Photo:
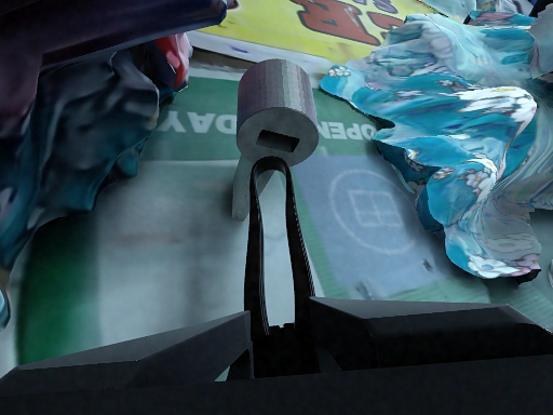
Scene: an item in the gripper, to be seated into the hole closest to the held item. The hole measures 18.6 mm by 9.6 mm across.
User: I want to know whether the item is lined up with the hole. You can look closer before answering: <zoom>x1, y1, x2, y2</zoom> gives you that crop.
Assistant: <zoom>130, 90, 340, 300</zoom>
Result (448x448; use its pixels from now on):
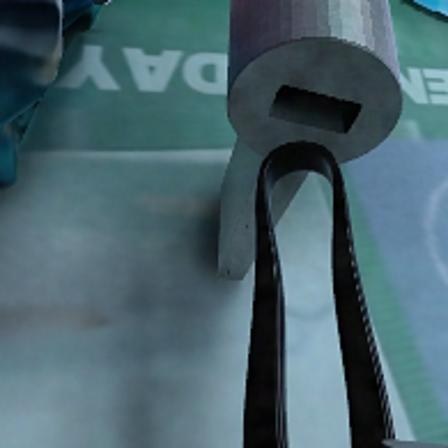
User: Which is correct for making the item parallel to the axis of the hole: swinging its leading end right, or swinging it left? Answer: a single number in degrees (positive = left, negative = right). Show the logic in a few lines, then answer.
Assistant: Leading end at (298, 152)
50 mm back along its center line: (315, 383)
If it were straight, that would be at (306, 378)
The difference has a component of 8.3 px right
At about 5.99 px/mm, that's 8.3 / 5.99 = 1.4 mm
Its tail end leans asin(1.4 / 50) = 2° that way, so its leading end points left
Final answer: -2
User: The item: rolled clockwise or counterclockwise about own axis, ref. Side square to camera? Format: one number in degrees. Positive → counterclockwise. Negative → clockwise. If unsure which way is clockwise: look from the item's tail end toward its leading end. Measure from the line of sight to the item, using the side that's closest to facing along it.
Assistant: 3
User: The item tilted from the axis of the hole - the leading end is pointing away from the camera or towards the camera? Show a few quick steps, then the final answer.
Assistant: Leading end at (298, 152)
50 mm back along its center line: (315, 383)
If it were straight, that would be at (306, 378)
The difference has a component of 5.4 px away from the camera
At about 2.45 px/mm, that's 5.4 / 2.45 = 2.2 mm
Its tail end leans asin(2.2 / 50) = 3° that way, so its leading end points towards the camera
Final answer: towards
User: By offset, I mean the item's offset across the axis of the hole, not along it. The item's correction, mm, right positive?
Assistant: 4.0 mm
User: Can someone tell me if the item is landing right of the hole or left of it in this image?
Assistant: It's landing left of it.
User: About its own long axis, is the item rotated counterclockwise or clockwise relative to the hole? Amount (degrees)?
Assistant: counterclockwise, 25°
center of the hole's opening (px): (315, 110)
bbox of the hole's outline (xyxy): [266, 83, 364, 134]
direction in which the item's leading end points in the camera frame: [-0.07, -0.85, 0.53]
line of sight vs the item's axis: 50°
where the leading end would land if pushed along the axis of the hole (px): (296, 115)
